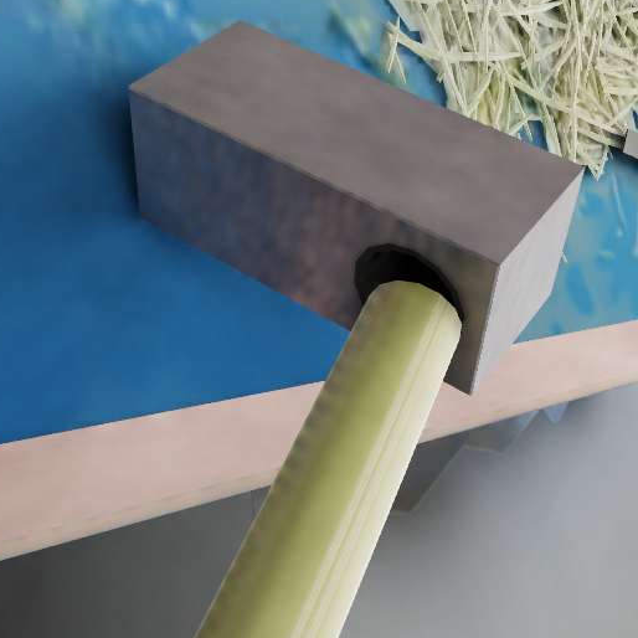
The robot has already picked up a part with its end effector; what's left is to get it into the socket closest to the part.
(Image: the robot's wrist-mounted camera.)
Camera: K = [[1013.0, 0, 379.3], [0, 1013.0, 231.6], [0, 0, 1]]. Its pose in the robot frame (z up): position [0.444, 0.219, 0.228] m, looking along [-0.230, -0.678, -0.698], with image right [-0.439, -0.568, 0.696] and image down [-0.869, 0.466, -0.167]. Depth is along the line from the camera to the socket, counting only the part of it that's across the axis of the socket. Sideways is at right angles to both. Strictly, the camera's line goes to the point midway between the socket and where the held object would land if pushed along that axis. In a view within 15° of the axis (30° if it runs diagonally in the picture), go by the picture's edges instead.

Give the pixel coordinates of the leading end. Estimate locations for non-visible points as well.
(414, 317)
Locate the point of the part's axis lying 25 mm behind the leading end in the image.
(374, 404)
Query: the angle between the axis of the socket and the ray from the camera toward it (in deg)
50
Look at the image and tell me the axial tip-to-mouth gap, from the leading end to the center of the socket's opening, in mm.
3
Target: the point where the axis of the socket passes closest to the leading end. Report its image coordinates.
(399, 306)
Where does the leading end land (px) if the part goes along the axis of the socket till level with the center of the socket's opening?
(421, 308)
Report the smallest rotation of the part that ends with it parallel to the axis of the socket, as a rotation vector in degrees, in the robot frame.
[-8, 0, -11]
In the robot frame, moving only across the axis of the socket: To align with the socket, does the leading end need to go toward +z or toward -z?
-z
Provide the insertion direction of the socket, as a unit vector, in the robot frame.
[0.06, -1.00, 0.00]
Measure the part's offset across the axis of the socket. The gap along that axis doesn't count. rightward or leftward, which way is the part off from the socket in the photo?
rightward
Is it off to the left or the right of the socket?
right
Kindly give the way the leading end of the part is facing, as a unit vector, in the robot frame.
[0.25, -0.96, -0.13]
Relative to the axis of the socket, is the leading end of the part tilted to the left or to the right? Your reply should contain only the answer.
left
